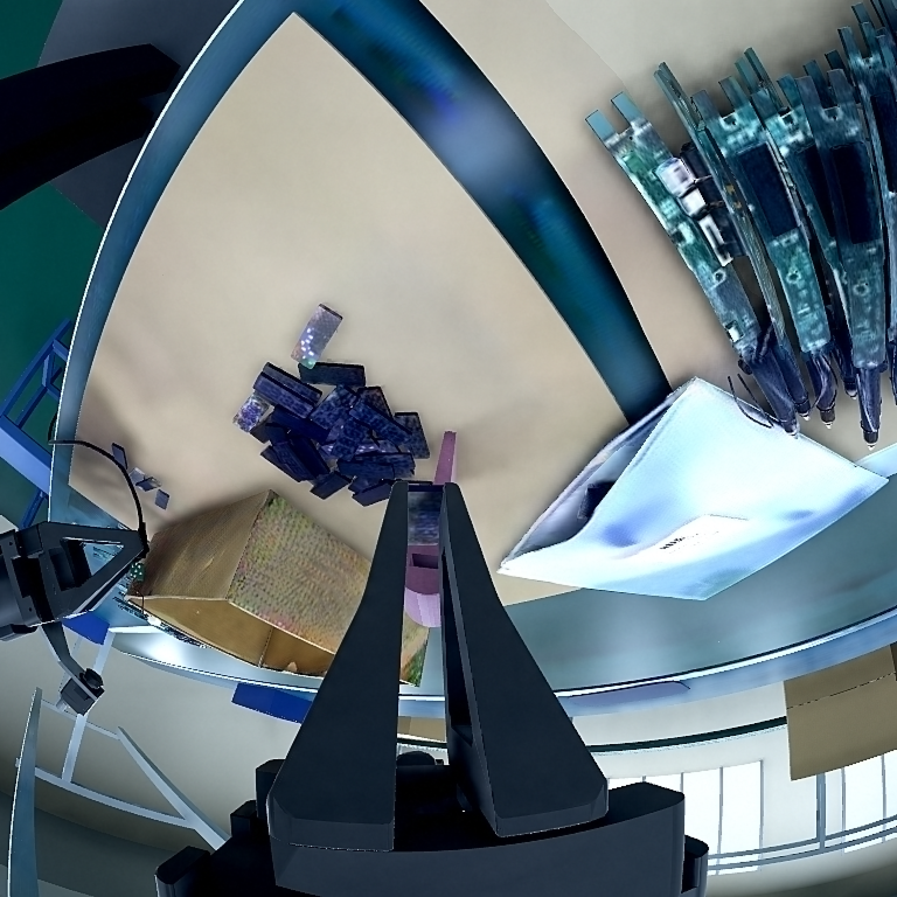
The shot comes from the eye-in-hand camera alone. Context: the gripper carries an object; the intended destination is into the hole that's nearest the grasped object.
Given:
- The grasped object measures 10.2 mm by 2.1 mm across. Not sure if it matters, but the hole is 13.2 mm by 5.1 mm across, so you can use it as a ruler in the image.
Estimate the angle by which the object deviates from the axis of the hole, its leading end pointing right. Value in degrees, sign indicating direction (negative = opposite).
-6
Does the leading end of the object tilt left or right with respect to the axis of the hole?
left
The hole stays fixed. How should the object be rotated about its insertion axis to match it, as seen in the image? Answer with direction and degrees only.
clockwise 12 degrees
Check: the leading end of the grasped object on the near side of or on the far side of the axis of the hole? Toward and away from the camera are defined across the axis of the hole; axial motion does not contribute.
near side
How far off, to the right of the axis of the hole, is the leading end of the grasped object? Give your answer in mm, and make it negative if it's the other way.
-1.9
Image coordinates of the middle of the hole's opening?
(429, 561)
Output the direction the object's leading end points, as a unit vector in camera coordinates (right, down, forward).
[-0.10, 0.65, 0.75]
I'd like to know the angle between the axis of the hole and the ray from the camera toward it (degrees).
26 degrees
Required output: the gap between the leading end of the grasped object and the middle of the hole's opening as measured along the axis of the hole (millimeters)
22.3 mm
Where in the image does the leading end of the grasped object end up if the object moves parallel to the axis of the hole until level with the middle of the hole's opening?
(424, 573)
